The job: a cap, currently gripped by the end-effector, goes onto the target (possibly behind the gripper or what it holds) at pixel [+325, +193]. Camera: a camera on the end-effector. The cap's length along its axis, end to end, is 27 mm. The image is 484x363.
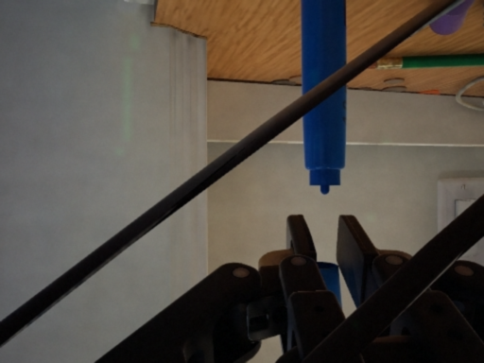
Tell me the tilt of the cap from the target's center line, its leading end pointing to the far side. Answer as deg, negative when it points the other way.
0
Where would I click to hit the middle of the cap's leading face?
[320, 265]
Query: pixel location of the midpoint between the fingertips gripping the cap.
[318, 237]
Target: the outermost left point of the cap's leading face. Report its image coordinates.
[303, 264]
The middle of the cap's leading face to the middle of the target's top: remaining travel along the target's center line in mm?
29.6 mm
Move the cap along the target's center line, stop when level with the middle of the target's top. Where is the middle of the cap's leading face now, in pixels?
[320, 193]
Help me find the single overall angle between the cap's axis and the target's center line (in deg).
0
